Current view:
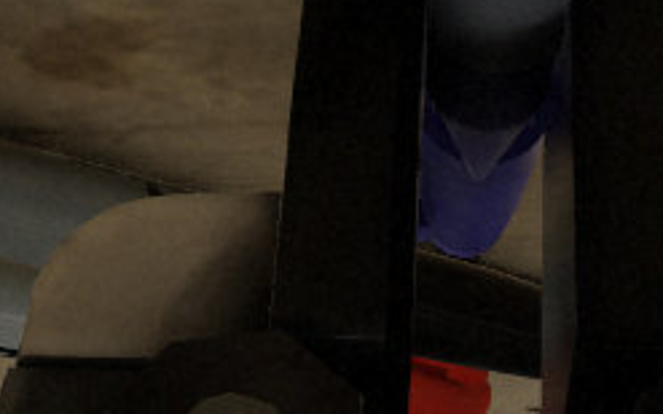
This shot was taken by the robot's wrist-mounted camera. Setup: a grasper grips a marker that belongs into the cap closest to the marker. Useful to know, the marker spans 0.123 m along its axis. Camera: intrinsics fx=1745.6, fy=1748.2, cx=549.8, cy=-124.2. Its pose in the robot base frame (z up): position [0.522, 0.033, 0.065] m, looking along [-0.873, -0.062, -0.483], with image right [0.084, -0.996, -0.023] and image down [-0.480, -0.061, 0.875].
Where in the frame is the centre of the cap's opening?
[485, 97]
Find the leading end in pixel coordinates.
[478, 175]
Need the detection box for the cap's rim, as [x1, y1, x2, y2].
[430, 45, 539, 150]
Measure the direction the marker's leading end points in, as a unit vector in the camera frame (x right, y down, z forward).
[-0.07, 0.50, 0.86]
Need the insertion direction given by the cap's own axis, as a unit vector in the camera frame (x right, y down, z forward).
[-0.08, 0.39, 0.92]
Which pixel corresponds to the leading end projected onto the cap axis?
[491, 57]
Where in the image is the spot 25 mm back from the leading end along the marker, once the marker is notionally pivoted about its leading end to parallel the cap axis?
[494, 84]
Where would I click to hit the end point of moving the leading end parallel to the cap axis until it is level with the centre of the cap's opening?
[472, 208]
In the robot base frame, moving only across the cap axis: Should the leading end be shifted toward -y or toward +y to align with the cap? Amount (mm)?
-y, 1 mm
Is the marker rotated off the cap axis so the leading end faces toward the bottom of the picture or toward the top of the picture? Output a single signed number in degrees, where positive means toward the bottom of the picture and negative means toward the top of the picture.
7
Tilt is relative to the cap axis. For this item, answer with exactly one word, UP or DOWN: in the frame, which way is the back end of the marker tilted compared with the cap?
UP
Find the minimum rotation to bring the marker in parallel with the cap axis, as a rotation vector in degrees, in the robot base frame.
[0, -7, -1]
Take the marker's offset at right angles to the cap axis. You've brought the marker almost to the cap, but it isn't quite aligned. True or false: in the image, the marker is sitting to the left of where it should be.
True
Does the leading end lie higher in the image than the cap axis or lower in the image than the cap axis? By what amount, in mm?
Lower, 10 mm
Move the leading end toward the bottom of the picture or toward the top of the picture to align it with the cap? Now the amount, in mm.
Up, 10 mm
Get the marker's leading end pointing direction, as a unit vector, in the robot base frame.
[-1.00, -0.01, 0.03]
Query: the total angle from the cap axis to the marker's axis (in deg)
7°
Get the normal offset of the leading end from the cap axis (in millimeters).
10 mm
